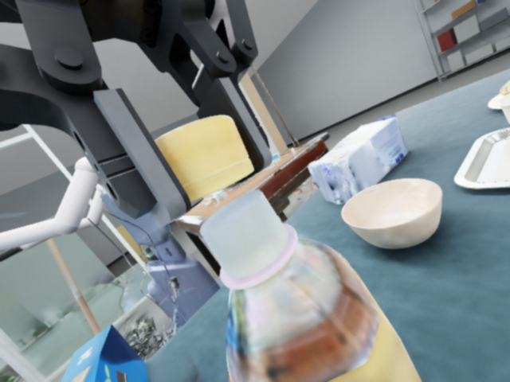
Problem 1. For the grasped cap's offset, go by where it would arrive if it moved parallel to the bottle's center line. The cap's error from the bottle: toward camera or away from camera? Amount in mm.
Away from camera, 2.7 mm.
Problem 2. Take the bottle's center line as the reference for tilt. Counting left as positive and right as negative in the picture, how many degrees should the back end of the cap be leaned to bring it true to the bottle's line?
8°
